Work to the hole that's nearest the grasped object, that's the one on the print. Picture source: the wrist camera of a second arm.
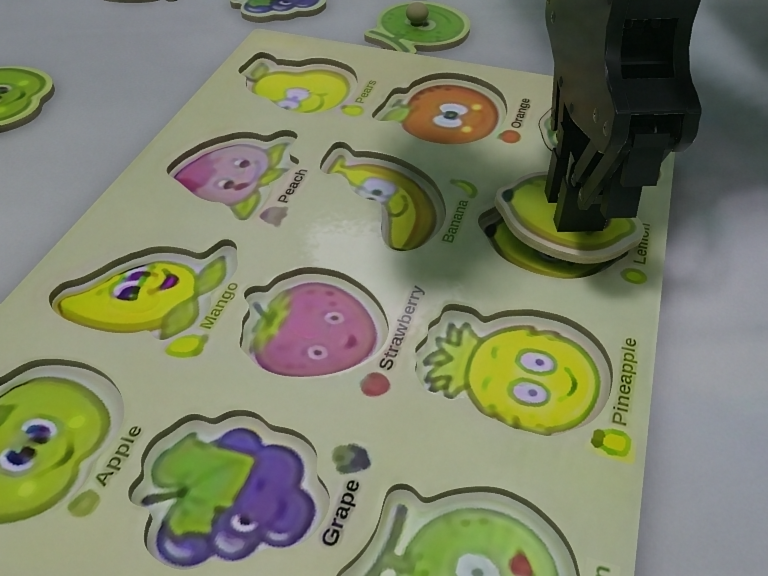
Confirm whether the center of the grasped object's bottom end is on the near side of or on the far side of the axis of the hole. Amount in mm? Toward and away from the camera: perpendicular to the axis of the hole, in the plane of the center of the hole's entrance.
Far side, 4.5 mm

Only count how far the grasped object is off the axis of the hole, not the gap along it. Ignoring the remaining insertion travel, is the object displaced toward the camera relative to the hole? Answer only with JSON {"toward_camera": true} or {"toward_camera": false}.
{"toward_camera": false}
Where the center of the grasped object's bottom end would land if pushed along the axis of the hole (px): [565, 226]
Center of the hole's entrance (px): [553, 231]
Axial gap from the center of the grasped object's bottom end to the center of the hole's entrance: 4.2 mm
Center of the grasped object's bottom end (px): [567, 218]
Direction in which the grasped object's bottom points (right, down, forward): [-0.08, 0.68, 0.73]

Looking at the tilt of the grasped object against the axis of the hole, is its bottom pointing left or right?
Left

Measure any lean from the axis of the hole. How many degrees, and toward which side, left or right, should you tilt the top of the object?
5 degrees, left
